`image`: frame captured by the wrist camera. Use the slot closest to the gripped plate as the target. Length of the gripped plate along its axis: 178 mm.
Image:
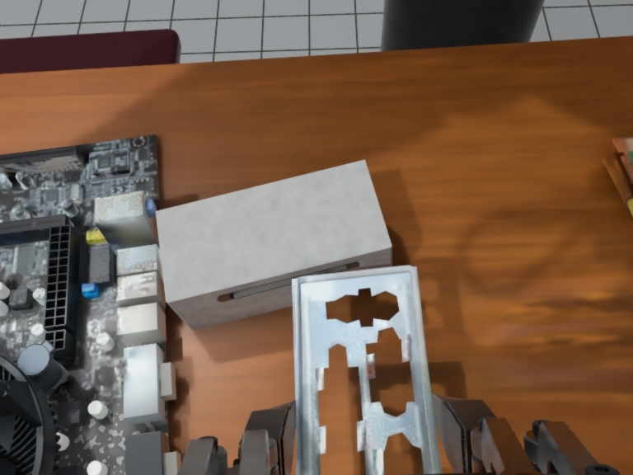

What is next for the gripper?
Swing the gripped plate's tail end 10 degrees to the right, pivoting on its leading end. Move the gripped plate 28 mm to the left and 19 mm further from the camera. Then guide it straight in.
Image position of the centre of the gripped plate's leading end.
(353, 270)
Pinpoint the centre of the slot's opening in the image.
(287, 281)
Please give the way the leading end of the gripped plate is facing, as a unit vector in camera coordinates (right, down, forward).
[-0.04, -0.88, 0.48]
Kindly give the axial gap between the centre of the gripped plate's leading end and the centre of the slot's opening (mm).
11
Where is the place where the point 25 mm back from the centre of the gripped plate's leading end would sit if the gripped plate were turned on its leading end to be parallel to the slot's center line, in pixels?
(369, 327)
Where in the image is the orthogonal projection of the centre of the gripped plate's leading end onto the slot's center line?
(292, 303)
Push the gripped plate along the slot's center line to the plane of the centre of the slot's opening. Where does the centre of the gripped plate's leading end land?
(347, 247)
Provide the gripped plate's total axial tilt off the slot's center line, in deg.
10
